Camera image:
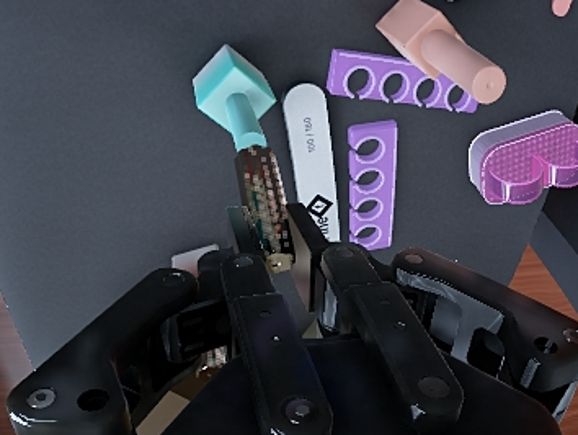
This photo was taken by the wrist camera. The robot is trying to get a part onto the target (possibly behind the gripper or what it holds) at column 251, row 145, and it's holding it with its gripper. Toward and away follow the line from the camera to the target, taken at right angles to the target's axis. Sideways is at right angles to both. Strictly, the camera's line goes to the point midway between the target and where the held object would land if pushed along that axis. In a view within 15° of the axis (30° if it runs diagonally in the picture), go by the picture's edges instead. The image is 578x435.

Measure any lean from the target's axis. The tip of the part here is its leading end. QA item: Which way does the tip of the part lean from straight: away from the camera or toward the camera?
The tip leans 19° toward the camera.

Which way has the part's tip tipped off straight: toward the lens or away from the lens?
Toward the lens, by 19°.

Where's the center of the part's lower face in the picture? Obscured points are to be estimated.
[254, 158]

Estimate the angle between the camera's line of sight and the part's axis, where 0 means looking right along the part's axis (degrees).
49°

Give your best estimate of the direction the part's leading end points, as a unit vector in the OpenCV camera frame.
[-0.07, -0.88, 0.47]

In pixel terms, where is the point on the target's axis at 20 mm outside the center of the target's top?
[260, 172]

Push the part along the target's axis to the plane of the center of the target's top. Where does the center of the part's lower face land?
[250, 145]

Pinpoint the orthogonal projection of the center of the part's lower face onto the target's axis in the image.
[255, 158]
